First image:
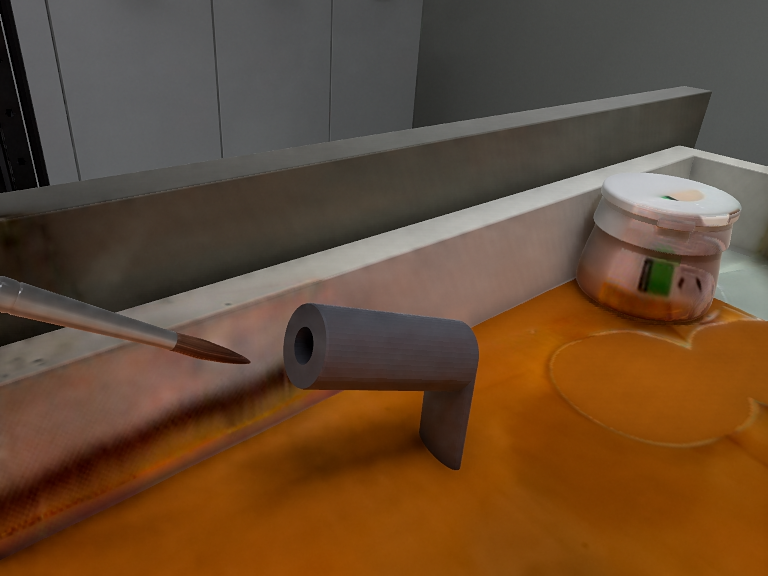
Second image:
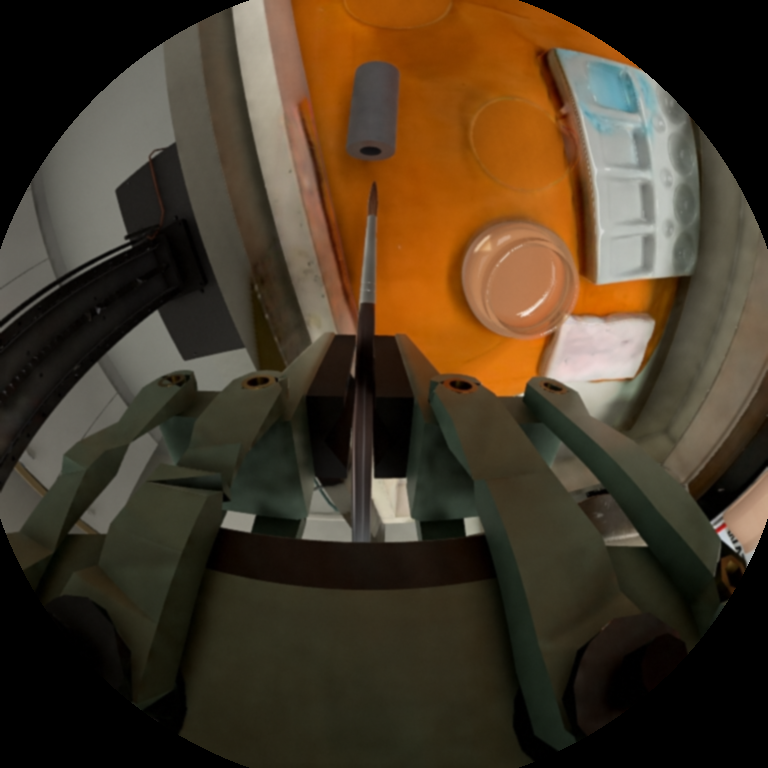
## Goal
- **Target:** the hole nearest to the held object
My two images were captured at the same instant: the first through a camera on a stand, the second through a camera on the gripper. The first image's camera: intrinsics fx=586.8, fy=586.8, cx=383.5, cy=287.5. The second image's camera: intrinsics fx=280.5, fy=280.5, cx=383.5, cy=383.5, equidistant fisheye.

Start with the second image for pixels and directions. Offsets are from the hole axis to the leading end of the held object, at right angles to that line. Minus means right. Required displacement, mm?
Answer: 3 mm
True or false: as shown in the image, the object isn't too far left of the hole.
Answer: True
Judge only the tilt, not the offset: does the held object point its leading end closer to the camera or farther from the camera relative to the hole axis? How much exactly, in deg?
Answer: 13° farther
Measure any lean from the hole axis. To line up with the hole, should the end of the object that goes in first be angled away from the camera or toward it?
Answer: toward
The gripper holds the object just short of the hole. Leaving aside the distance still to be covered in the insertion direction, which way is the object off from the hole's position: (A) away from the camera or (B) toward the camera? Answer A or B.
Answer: A
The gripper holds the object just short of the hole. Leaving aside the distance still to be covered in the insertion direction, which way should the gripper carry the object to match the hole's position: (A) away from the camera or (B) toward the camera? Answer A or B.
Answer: B
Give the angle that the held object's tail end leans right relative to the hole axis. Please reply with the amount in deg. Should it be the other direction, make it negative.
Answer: 0
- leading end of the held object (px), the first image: (250, 362)
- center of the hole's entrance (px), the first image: (303, 345)
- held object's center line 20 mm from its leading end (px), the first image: (165, 339)
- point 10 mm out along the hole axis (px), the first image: (264, 343)
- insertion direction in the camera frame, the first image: [0.79, 0.12, 0.60]
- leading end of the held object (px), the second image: (374, 180)
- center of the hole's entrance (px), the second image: (370, 151)
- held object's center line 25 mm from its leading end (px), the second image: (371, 231)
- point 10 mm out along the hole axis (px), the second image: (369, 170)
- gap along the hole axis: 13 mm
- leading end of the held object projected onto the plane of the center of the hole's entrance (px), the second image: (376, 155)
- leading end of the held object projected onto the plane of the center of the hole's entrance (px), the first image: (302, 364)
